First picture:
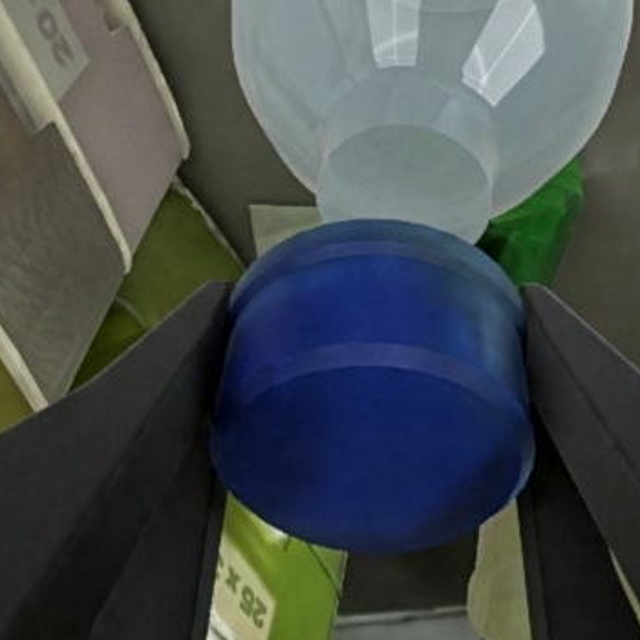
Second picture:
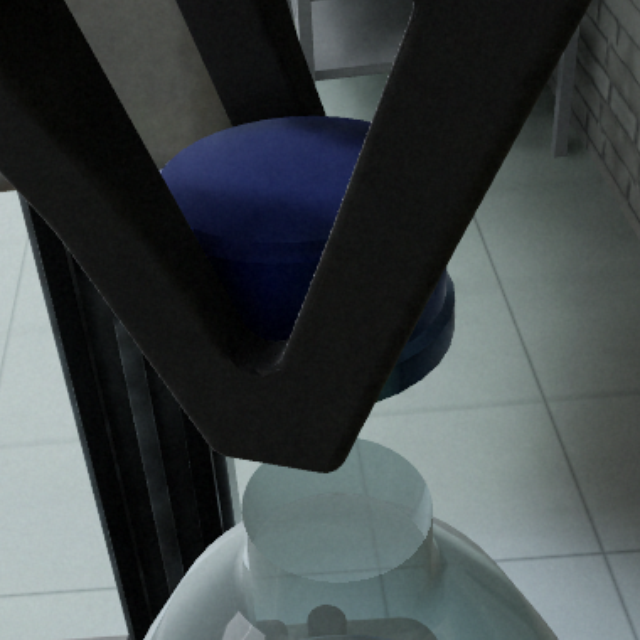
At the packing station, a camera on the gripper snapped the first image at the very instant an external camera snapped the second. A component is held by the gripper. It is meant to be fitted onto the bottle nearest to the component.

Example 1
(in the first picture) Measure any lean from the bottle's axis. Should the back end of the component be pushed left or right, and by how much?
Left, 4.7°
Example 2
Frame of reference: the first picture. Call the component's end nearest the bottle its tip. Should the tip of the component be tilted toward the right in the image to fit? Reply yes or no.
yes
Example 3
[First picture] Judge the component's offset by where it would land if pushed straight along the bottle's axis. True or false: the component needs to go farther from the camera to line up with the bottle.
True
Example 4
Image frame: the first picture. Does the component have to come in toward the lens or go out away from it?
out
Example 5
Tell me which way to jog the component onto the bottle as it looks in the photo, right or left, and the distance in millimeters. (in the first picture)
Right, 0.8 millimeters
